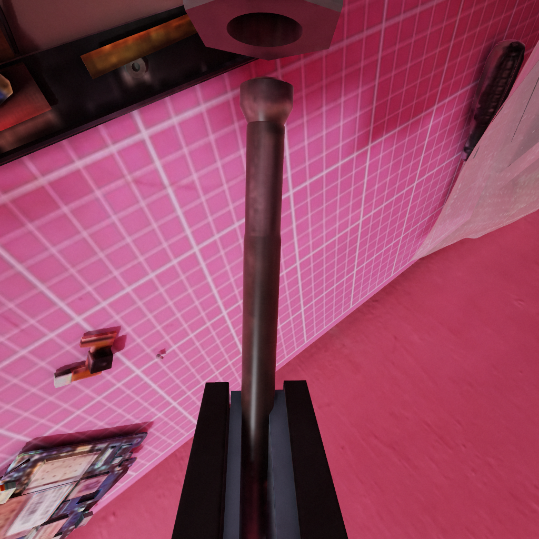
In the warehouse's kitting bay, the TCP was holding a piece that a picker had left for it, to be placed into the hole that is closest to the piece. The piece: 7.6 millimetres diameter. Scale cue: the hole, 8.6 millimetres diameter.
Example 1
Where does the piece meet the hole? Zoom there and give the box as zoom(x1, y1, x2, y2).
zoom(120, 0, 440, 320)
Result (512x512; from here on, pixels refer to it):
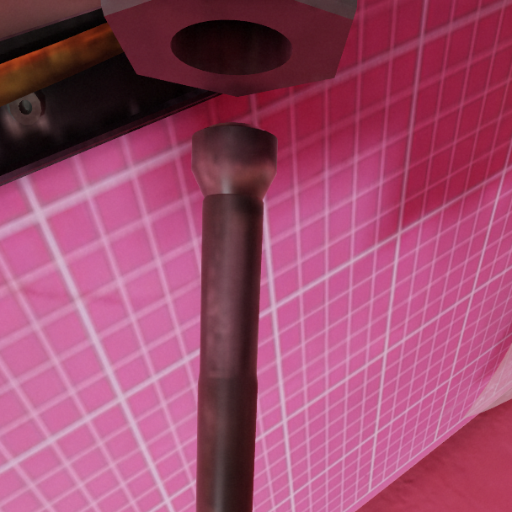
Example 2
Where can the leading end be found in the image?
(235, 131)
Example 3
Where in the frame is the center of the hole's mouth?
(231, 50)
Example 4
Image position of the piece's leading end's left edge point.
(192, 129)
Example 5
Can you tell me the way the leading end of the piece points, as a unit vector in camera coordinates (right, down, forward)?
[0.03, -0.97, -0.23]
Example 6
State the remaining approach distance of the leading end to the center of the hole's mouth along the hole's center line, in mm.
2.7 mm
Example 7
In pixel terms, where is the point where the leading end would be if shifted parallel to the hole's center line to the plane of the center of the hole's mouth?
(236, 97)
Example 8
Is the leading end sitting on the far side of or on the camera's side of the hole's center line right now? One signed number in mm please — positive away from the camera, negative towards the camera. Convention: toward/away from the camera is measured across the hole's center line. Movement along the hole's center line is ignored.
9.2
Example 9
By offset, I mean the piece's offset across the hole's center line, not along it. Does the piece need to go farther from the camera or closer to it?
Closer to the camera, by 9.2 mm.
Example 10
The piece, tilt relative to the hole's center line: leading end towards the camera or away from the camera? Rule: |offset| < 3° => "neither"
neither
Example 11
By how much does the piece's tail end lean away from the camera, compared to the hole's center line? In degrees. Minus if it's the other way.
-1
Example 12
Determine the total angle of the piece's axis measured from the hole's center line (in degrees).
1°
